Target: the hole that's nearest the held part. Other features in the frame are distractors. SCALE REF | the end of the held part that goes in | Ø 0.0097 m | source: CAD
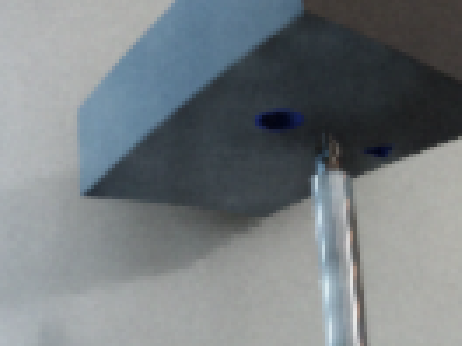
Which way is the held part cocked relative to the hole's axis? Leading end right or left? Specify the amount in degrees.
0 deg
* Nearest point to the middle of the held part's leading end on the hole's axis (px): [282, 144]
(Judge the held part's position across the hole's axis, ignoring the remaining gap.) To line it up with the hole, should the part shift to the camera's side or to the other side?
the other side
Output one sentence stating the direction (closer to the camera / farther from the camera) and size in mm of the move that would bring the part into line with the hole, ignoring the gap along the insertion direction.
Move it 5 mm farther from the camera.
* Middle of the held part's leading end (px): [325, 133]
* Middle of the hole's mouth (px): [279, 120]
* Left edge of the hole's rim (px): [259, 122]
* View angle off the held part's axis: 64 deg
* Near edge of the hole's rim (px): [278, 111]
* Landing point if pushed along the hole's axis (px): [322, 108]
